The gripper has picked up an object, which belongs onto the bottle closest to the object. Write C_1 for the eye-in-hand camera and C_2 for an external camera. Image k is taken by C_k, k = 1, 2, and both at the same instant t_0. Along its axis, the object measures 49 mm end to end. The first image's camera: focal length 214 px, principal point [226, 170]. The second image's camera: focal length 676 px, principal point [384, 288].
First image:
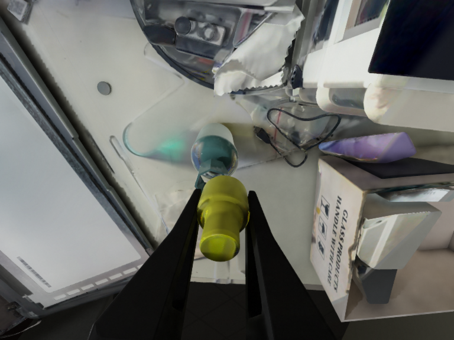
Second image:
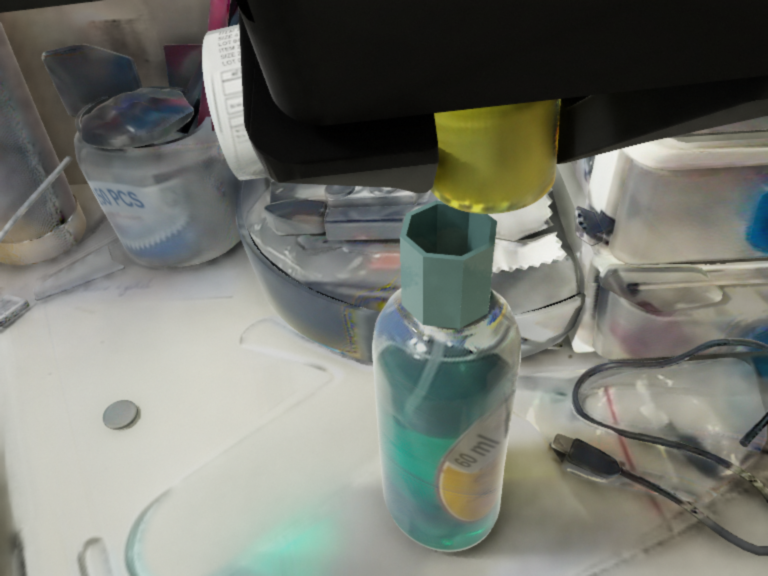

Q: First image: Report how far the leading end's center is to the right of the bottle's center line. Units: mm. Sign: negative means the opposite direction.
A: +8

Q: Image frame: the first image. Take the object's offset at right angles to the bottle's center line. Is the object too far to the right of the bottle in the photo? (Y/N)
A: Y

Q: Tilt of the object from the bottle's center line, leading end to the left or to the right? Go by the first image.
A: right

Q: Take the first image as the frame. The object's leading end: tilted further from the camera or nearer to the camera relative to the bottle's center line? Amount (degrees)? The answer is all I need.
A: further, 1 degree

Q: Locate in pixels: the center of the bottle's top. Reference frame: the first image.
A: [211, 184]

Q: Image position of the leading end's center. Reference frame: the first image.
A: [224, 196]

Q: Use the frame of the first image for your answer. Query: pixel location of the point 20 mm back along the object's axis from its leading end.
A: [222, 212]

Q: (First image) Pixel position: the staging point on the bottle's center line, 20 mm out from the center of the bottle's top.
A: [210, 199]

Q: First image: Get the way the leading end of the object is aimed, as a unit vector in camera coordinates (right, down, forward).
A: [0.04, -0.34, 0.94]

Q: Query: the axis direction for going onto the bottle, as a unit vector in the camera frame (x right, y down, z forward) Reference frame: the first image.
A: [-0.03, -0.36, 0.93]

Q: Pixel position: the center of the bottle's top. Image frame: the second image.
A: [449, 228]

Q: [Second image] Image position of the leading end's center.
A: [489, 178]

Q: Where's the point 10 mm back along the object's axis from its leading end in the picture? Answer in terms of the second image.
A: [489, 138]

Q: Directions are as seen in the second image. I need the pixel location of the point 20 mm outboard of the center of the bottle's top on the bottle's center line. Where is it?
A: [451, 155]

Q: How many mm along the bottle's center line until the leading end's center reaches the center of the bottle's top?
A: 14 mm

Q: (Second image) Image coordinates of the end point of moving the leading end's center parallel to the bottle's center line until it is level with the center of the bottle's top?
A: [485, 227]

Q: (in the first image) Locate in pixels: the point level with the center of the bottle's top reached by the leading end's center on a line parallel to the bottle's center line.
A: [224, 186]
